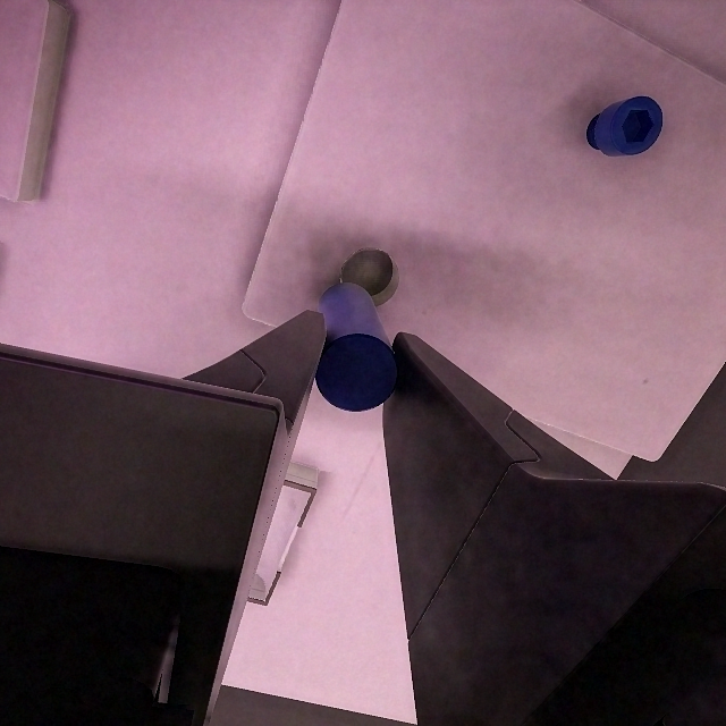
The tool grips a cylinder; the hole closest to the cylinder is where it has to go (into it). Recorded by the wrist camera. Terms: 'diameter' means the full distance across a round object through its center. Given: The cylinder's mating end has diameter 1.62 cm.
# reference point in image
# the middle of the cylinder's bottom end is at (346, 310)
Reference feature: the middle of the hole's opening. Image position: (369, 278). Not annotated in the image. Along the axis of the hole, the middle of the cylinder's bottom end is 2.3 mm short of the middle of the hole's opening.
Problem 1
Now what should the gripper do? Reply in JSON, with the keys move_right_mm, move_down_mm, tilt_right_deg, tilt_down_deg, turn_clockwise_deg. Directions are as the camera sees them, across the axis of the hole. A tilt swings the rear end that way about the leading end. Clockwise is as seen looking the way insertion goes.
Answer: {"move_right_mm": 7.0, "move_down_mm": -8.6, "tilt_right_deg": 0, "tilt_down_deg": 0, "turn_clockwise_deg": 0}
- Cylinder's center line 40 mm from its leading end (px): (353, 356)
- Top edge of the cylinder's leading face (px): (345, 281)
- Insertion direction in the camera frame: [-0.07, -0.35, 0.93]
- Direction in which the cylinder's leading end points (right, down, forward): [-0.07, -0.35, 0.94]
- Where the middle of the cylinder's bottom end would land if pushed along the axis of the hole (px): (345, 308)
